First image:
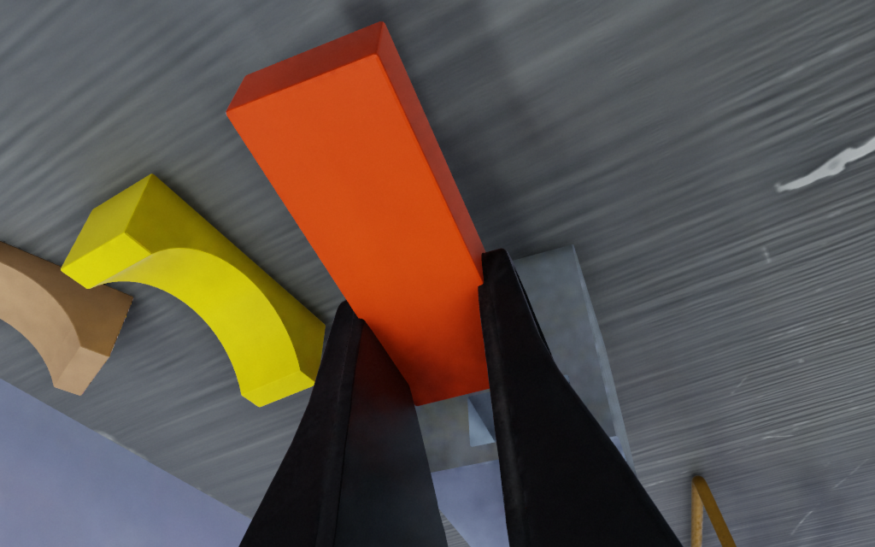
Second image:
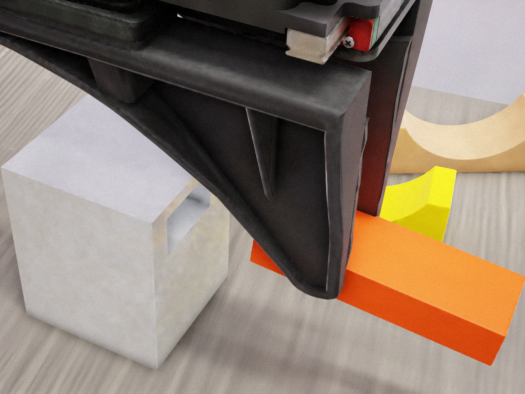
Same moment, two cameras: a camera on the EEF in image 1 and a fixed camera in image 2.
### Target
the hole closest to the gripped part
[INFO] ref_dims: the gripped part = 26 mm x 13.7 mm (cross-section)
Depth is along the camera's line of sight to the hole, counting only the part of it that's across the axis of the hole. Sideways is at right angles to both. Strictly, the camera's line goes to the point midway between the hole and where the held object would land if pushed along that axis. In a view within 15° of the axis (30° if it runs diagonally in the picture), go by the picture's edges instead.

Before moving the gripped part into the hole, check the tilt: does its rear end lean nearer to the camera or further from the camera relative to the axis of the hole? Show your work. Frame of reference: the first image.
Leading end at [469, 370]
50 mm back along its center line: [376, 196]
If it were straight, that would be at [378, 211]
The difference has a component of 15.2 px further from the camera
At about 3.23 px/mm, that's 15.2 / 3.23 = 4.7 mm
Its rear end leans asin(4.7 / 50) = 5° that way, so its leading end points nearer to the camera
=> Further
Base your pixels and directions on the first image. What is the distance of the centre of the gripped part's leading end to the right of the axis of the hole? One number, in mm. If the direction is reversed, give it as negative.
-6.0
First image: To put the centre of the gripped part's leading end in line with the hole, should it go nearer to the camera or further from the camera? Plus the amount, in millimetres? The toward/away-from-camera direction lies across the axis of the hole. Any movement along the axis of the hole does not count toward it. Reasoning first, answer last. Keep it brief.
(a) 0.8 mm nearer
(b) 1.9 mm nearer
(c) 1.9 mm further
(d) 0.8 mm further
The first image: leading end at [469, 370], hole at [519, 410]
The second image: leading end at [269, 219], hole at [189, 212]
Let g be the gap along the axis, d the offset away from the first image's camera, and s the offset to the right in the first image
s ≈ -6.0 mm
In the first image it looks 12.7 mm out along the axis: 0.57 g + 0.82 d + 0.03 s = 12.7
In the second image it looks 23.9 mm out along the axis: 0.93 g + 0.34 d - 0.16 s = 23.9
Solving: g = 25.4 mm, d = -1.9 mm
=> c
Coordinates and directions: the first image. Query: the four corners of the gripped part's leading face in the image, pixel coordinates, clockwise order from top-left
[417, 361], [522, 334], [528, 380], [415, 408]
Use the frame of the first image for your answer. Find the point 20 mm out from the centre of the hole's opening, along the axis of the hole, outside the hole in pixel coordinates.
[496, 365]
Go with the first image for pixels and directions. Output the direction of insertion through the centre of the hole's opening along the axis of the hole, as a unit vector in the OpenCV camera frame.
[0.35, 0.65, 0.67]
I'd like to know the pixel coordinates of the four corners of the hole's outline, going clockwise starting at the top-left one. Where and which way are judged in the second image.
[210, 170], [209, 205], [167, 255], [166, 219]
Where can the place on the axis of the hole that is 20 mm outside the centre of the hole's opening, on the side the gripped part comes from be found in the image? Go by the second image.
[246, 232]
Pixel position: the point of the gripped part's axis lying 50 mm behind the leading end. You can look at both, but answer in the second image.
[423, 284]
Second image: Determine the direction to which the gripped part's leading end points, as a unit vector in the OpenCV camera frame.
[-0.90, -0.37, 0.24]
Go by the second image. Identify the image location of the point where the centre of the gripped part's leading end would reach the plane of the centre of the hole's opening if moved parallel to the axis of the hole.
[197, 194]
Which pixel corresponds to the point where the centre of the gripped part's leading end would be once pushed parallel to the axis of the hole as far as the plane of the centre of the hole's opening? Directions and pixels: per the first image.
[501, 427]
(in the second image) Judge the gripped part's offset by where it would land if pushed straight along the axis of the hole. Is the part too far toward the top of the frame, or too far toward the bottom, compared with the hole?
Too far toward the top
